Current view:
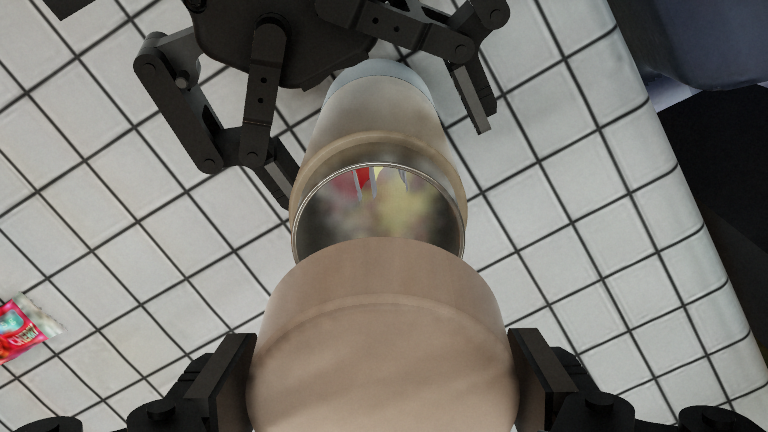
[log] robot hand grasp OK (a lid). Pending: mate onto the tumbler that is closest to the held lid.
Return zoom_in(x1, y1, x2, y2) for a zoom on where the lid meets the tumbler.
zoom_in(220, 10, 630, 420)
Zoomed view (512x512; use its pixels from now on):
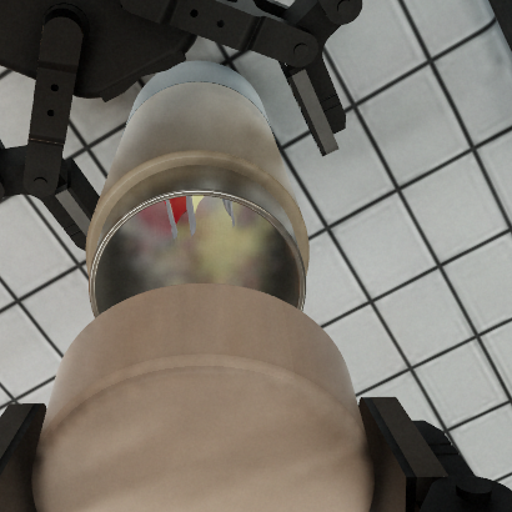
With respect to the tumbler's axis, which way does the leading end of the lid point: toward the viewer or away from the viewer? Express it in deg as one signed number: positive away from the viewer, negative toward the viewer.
-6
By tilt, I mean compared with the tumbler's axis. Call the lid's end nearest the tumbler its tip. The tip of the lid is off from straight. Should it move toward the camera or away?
away
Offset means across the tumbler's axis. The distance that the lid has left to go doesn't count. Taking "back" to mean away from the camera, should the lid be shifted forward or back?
forward
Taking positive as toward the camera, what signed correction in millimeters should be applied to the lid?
+7.5 mm
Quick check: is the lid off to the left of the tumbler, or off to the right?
It's off to the right.
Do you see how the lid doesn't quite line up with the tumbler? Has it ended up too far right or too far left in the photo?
It's ended up too far right.
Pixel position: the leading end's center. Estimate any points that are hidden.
[203, 407]
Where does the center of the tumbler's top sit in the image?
[197, 292]
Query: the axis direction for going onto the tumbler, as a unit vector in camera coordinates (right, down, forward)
[-0.01, -0.41, 0.91]
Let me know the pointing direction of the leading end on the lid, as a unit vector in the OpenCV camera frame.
[0.00, -0.50, 0.87]
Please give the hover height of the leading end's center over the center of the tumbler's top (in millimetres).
40.0
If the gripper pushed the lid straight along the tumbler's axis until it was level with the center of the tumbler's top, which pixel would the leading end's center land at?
[202, 317]
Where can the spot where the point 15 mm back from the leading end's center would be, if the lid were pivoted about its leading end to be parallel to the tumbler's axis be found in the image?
[203, 453]
